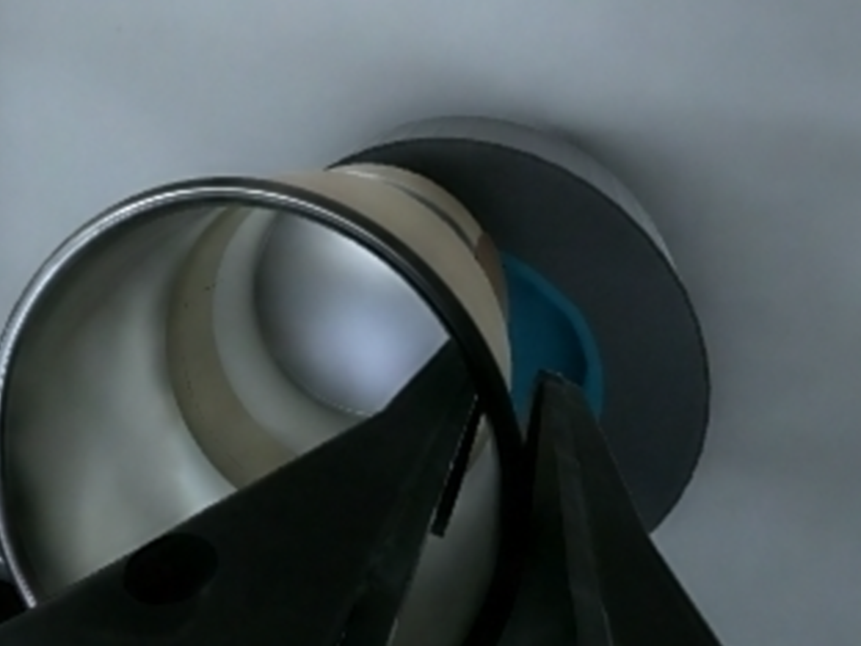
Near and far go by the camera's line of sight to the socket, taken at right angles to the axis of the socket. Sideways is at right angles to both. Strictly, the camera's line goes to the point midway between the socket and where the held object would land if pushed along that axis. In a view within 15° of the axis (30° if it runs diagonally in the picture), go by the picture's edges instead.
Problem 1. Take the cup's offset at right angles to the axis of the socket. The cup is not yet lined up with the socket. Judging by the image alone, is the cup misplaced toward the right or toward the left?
Toward the left

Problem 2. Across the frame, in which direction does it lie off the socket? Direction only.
left

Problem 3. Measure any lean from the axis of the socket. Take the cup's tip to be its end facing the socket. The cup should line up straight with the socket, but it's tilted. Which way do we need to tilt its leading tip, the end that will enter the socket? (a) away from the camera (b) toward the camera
b

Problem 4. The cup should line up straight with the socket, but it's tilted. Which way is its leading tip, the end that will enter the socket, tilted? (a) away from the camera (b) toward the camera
a

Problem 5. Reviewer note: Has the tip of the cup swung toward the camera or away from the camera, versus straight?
The tip has swung 8° away from the camera.

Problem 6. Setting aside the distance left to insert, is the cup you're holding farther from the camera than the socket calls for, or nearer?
Nearer
